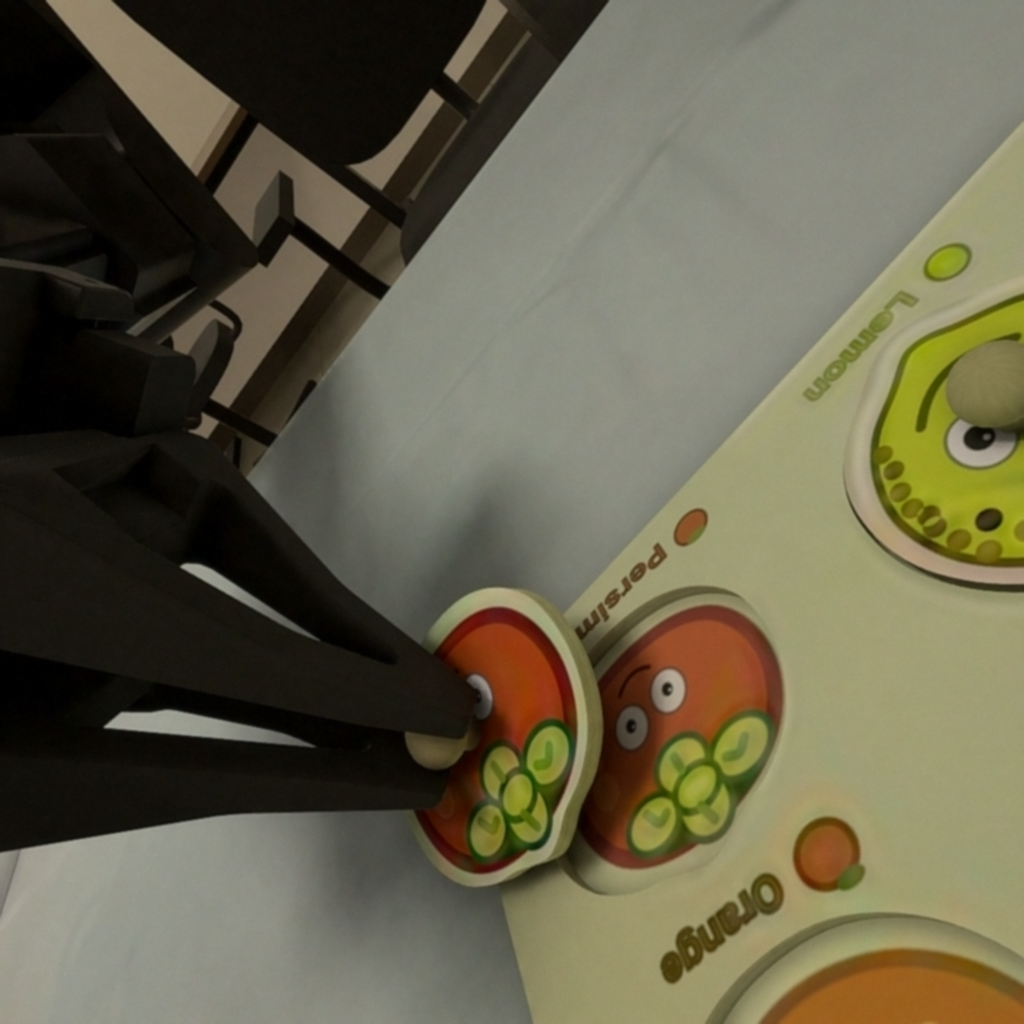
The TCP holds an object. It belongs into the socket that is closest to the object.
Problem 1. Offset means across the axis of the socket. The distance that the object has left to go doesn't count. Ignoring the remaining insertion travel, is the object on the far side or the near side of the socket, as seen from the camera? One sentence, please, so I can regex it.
It is on the far side.
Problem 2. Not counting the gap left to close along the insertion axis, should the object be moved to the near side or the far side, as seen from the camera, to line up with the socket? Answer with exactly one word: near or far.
near
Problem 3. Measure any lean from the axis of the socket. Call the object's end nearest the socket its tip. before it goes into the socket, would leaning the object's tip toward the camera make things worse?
no
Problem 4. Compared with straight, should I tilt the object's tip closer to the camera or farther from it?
Closer to the camera.
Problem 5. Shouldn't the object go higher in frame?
Yes
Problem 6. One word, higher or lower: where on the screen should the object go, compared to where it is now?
higher
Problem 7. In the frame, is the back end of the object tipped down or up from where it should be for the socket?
down
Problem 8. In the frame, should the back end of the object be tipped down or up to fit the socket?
up
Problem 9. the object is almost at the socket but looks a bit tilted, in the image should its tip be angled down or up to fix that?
its tip should be angled down.
